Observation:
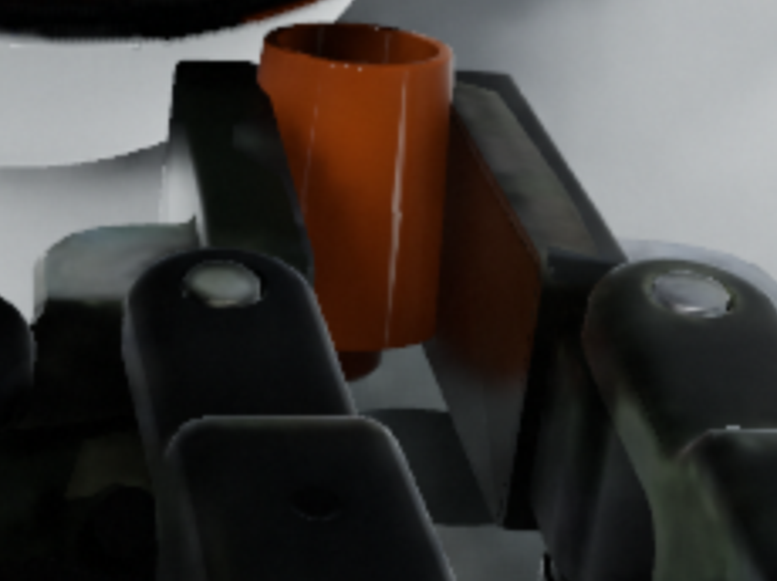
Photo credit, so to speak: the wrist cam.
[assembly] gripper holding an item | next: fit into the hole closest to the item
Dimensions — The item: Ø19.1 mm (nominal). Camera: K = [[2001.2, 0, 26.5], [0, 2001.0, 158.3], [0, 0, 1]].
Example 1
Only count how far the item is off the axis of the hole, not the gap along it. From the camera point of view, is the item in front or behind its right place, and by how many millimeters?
Behind, 2.4 mm

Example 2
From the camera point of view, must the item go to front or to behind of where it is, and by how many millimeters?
To front, 2.4 mm

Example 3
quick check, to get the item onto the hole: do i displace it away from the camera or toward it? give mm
toward the camera, 2.4 mm

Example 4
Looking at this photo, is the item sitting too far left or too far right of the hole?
It's sitting too far left.

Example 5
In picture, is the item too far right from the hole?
No

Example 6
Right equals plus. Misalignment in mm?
-9.5 mm
